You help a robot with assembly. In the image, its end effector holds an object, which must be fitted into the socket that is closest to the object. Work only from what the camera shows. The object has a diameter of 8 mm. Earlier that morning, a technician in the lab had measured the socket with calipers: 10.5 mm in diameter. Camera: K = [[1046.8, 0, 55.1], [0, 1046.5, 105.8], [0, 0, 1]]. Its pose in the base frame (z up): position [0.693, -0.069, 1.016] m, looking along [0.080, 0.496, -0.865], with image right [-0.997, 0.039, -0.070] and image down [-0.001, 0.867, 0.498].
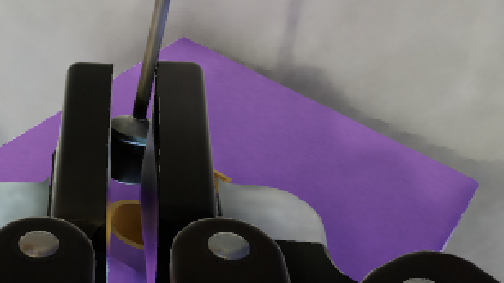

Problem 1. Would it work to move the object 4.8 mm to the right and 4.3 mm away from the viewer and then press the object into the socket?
Not yet. Tilt the object's tail end 6° to the right and 8° toward the viewer, pivoting on its leading end. Then make that move, and guide it straight in.
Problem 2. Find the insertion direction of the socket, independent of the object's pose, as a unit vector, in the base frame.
[0.27, 0.96, 0.00]
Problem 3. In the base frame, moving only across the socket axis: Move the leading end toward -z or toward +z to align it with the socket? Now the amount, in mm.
3.4 mm -z
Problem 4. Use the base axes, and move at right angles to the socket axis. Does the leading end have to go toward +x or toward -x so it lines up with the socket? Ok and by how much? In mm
5.3 mm -x
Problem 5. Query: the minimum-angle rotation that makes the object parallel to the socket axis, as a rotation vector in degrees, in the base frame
[-9, 2, -5]
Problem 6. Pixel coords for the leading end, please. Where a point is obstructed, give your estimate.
(126, 175)
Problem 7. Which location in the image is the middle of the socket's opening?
(143, 224)
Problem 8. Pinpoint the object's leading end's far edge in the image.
(130, 166)
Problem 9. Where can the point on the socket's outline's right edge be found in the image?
(175, 236)
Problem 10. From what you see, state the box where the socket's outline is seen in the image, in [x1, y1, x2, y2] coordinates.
[110, 203, 175, 246]
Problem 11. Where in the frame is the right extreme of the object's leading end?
(150, 180)
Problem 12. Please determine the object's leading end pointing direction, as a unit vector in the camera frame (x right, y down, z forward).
[-0.16, 0.92, 0.36]
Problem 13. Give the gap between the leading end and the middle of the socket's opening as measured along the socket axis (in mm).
10.4
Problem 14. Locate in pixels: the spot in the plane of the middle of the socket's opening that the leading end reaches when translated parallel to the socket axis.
(108, 229)
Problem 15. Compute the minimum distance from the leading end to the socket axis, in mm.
6.5
